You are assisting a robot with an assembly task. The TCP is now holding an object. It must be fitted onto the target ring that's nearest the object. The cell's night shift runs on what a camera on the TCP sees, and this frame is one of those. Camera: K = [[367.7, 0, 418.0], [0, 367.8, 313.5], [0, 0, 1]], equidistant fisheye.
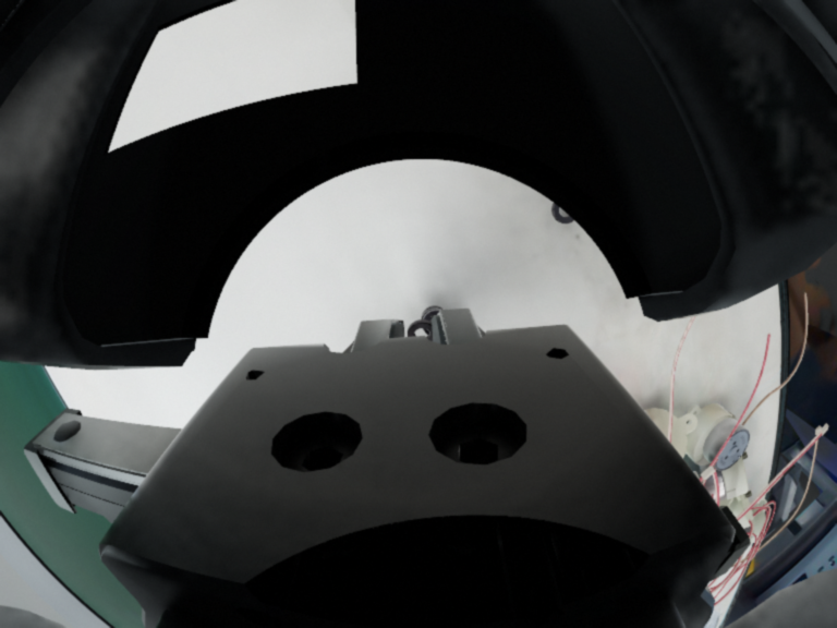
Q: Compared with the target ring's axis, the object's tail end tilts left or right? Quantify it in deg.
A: Can't tell exactly from this view: somewhere between 9.0° left and 20.0° right. I'd look again from closer, or from another side.
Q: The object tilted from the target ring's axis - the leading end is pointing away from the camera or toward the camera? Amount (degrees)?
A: Can't tell exactly from this view: somewhere between 28.0° toward and 0.0°. A closer look or another angle would help.
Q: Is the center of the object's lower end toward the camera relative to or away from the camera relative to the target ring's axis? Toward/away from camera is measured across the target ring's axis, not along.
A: Away
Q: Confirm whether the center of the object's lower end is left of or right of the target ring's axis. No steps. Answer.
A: Left
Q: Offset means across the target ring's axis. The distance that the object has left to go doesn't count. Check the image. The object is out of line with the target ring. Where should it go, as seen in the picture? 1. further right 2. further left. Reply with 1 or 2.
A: 1
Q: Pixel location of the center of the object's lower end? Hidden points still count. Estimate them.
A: x=422, y=331
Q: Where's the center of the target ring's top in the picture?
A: x=436, y=324
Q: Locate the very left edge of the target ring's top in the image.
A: x=422, y=325
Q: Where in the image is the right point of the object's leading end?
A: x=436, y=330
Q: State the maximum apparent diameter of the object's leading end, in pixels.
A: 30 px
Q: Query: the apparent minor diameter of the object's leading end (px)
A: 24 px
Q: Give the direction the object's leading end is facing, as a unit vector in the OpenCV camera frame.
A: [-0.02, -0.52, 0.85]
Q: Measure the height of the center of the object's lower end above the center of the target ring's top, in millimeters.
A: 3.2 mm
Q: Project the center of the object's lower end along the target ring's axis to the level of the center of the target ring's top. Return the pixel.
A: x=422, y=328
